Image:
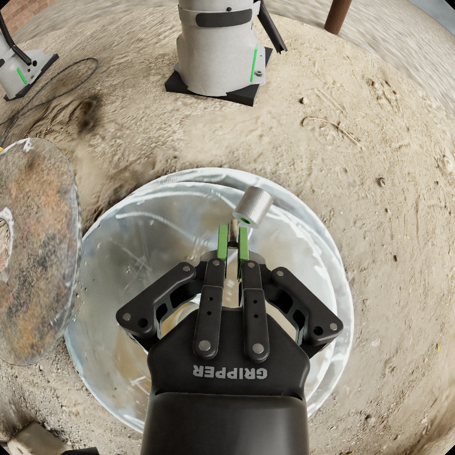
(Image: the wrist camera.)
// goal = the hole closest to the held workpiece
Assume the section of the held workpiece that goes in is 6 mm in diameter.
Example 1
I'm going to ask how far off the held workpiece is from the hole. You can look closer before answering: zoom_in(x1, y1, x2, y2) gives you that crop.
zoom_in(170, 180, 270, 280)
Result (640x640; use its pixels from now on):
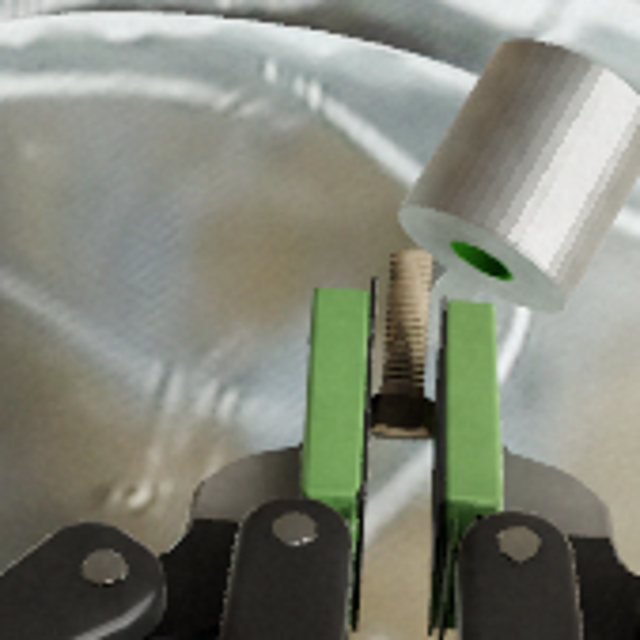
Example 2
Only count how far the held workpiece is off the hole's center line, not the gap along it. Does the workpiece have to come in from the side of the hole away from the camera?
Yes
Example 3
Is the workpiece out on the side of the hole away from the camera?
Yes
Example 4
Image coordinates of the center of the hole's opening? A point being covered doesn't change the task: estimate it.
[481, 260]
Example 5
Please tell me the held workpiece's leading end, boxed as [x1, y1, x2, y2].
[390, 247, 434, 259]
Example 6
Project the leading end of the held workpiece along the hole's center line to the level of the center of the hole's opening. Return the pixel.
[423, 235]
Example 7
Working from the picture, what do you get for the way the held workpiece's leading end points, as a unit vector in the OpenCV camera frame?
[0.08, -0.97, 0.24]
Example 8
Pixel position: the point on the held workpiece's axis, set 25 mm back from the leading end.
[399, 435]
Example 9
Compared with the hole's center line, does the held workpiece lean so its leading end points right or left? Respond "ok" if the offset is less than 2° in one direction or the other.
left
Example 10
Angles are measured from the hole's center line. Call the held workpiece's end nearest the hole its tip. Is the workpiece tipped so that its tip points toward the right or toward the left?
Its tip points toward the left.
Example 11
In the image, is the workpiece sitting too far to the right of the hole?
No
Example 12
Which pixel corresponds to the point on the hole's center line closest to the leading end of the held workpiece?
[470, 279]
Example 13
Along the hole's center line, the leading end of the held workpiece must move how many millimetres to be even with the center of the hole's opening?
2.9 mm
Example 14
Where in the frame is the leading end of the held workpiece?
[412, 253]
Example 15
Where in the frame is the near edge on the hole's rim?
[486, 253]
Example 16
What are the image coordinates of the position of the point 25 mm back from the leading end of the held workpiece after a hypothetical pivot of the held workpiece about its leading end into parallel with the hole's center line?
[318, 410]
